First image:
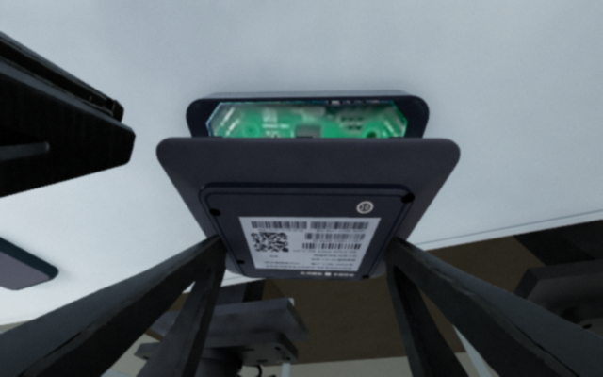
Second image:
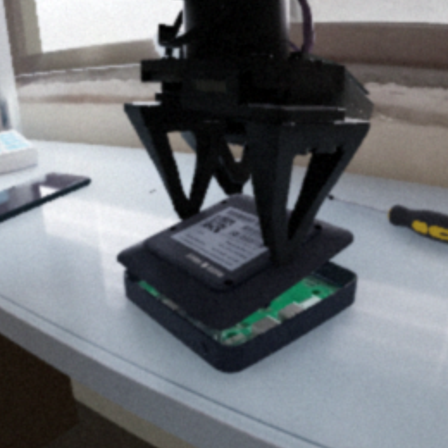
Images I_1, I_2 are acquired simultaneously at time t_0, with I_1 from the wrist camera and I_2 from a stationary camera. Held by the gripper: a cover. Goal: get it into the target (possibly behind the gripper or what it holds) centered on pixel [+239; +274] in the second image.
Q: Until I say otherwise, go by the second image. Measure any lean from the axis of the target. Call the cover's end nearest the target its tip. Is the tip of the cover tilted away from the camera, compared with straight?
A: Yes

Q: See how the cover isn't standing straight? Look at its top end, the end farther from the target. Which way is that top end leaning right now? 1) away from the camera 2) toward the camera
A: 2

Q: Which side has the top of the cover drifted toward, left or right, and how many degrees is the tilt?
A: Left, 6.9°

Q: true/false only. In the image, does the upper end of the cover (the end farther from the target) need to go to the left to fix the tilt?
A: false

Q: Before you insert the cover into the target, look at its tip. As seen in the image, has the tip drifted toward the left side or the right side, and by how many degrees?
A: The right side, 6.9 degrees

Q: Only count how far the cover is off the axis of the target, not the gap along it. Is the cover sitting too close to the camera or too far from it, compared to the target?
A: Too close

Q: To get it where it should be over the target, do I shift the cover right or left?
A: right

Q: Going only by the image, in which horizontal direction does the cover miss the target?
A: Leftward

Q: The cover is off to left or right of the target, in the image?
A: Left
